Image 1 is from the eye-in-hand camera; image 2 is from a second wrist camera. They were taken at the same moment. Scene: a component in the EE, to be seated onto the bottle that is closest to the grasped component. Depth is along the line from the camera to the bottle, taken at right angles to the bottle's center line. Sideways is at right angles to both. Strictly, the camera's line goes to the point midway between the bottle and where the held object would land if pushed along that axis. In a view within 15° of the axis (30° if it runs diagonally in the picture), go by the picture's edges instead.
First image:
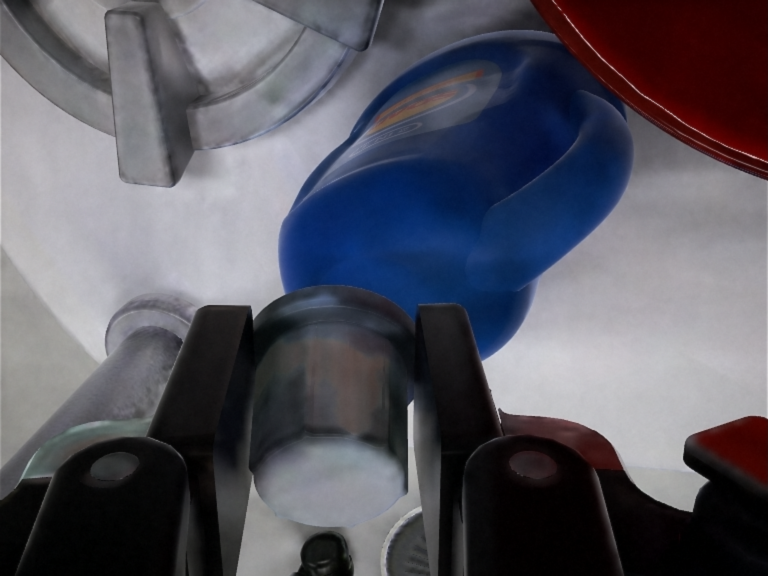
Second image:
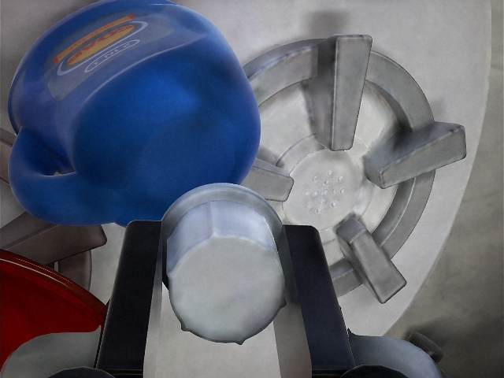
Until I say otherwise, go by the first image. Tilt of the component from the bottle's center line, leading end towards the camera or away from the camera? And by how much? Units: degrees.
towards, 2°
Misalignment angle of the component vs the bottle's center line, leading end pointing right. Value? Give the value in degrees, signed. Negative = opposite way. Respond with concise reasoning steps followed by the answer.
Leading end at [334, 351]
20 mm back along its center line: [330, 459]
If it were straight, that would be at [282, 434]
The difference has a component of 53.9 px right
At about 7.84 px/mm, that's 53.9 / 7.84 = 6.9 mm
Its back end leans asin(6.9 / 20) = 20° that way, so its leading end points left
So: -20
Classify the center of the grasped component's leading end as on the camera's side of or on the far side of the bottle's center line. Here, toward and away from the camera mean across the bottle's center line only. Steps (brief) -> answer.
The first image: leading end at [334, 351], bottle at [379, 315]
The second image: leading end at [220, 245], bottle at [188, 164]
Let g be the gap along the axis, d the offset away from the first image's camera, and s the offset to the right in the first image
s ≈ -3.2 mm
In the first image it looks 7.8 mm out along the axis: 0.57 g + 0.82 d + 0.02 s = 7.8
In the second image it looks 16.7 mm out along the axis: 0.45 g - 0.39 d - 0.8 s = 16.7
Solving: g = 24.8 mm, d = -7.6 mm
So: camera's side
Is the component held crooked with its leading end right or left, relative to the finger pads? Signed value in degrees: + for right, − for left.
1
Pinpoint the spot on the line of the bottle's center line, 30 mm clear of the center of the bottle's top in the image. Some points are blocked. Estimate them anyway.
[320, 417]
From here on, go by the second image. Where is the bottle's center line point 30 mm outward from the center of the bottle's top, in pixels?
[233, 219]
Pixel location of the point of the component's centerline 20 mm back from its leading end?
[226, 282]
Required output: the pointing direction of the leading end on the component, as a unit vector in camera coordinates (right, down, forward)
[-0.10, -0.22, 0.97]
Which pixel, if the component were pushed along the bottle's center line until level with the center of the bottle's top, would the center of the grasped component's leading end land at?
[185, 196]
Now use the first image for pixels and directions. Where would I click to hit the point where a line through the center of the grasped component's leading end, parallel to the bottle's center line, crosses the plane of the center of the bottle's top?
[381, 274]
